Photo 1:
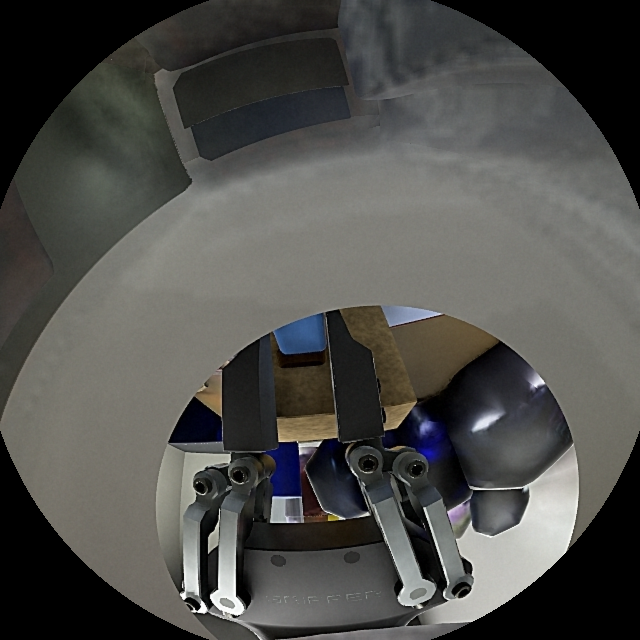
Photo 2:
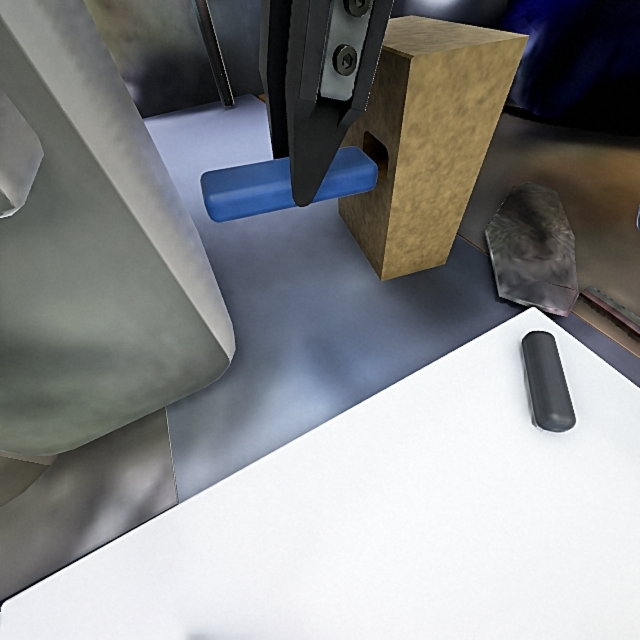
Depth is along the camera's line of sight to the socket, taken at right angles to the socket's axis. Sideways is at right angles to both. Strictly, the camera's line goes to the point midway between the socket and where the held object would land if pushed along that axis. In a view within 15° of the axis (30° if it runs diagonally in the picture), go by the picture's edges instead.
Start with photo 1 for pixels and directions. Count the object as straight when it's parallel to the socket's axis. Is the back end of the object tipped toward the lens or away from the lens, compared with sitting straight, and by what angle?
Toward the lens, 3°
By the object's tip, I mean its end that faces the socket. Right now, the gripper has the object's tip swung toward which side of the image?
Right
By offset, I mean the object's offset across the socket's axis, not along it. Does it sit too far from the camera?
Yes.
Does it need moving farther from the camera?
No.
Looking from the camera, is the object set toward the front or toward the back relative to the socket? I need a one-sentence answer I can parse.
It is set toward the back.
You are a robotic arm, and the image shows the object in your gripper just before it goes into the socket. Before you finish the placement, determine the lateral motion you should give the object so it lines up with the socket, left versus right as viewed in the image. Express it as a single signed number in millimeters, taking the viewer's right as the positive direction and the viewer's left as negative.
-2.2 mm
